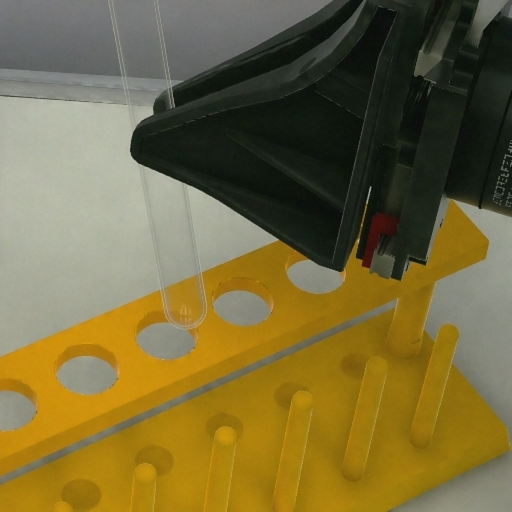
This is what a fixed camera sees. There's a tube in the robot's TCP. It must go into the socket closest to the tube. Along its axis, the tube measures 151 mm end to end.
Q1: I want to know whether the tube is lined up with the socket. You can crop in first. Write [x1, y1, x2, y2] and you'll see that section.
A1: [40, 180, 290, 430]
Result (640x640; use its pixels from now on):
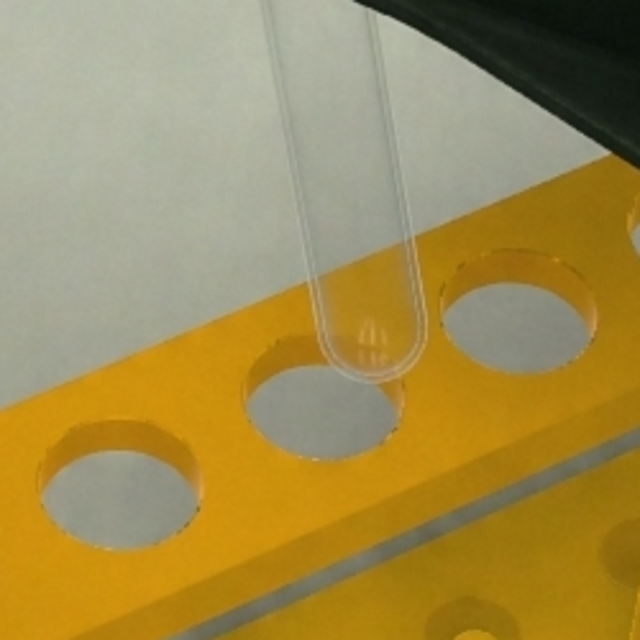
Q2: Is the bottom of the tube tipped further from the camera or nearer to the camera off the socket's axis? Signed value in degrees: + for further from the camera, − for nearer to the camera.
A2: -11
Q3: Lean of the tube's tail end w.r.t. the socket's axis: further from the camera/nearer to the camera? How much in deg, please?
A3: further, 11 degrees
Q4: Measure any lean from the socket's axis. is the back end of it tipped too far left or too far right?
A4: left
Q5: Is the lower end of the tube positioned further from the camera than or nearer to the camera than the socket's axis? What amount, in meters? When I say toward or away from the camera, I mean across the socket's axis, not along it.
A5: nearer, 0.003 m
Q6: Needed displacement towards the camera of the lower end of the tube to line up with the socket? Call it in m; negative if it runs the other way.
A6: -0.003
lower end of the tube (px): x=379, y=370
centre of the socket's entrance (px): x=323, y=394
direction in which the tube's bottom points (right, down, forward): [0.11, 0.79, 0.60]
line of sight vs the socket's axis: 39 degrees
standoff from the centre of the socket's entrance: 0.010 m
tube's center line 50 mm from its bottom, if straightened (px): x=406, y=126
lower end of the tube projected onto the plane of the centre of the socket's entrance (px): x=374, y=415
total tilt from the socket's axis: 17 degrees
